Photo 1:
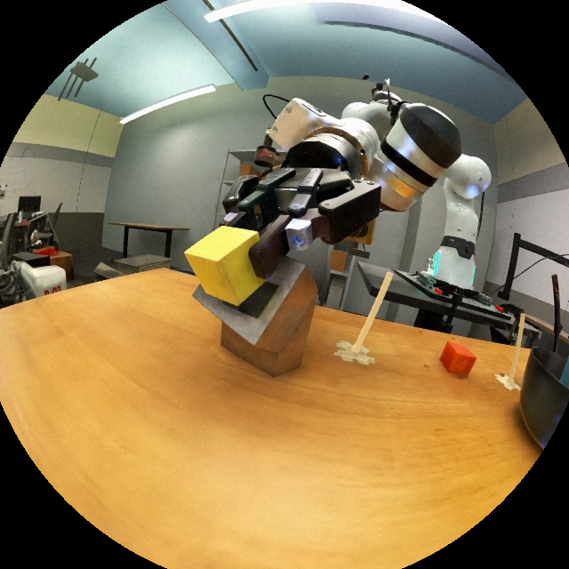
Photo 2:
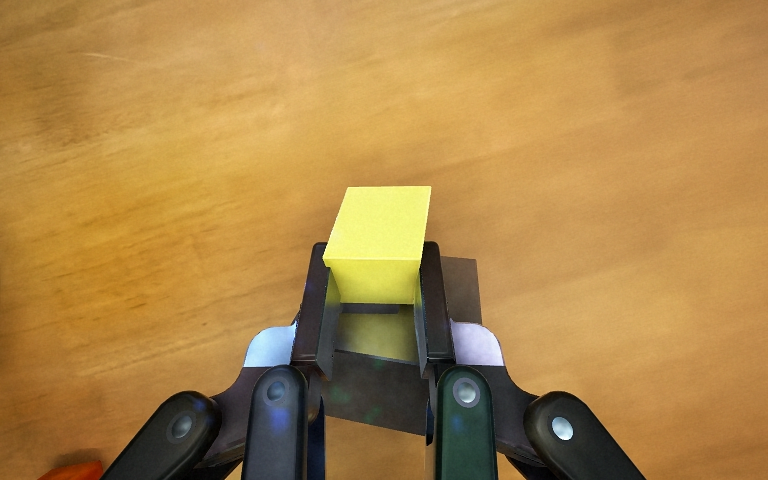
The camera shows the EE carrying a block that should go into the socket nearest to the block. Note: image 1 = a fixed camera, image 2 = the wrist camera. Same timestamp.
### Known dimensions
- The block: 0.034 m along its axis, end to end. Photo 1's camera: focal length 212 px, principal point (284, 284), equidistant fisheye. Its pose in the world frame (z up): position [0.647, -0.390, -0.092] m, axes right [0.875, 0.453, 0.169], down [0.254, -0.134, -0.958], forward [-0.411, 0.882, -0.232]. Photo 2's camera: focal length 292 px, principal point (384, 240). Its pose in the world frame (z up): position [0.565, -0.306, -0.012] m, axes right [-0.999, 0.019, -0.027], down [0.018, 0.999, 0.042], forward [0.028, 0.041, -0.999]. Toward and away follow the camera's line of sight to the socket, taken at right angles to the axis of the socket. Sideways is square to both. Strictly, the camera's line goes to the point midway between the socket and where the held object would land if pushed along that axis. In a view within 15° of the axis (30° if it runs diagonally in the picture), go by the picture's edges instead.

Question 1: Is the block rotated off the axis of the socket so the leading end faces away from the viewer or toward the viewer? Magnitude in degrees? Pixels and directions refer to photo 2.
Away, 23°
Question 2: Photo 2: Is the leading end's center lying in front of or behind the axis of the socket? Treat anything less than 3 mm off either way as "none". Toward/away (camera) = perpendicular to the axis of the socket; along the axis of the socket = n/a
none
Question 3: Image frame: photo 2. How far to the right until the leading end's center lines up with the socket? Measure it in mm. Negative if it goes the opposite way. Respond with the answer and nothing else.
-6.8
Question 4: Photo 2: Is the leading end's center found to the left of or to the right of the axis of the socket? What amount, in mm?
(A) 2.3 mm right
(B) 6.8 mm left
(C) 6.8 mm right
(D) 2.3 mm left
C
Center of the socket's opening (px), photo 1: (251, 291)
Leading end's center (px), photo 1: (237, 285)
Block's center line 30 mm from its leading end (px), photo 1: (221, 247)
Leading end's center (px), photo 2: (383, 270)
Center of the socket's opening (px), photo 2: (367, 286)
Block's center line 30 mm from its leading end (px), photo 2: (381, 226)
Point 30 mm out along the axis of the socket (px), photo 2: (362, 222)
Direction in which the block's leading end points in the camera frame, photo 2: [0.03, 0.56, 0.83]
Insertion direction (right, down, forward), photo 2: [0.03, 0.84, 0.54]
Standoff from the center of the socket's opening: 7.4 mm
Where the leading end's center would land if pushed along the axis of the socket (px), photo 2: (384, 284)
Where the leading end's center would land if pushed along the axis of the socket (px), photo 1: (242, 290)
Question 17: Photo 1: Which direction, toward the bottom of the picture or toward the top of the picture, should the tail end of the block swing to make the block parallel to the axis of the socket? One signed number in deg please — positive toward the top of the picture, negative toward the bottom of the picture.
-22
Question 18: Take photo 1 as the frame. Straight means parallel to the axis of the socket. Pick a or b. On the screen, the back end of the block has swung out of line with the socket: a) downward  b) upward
b
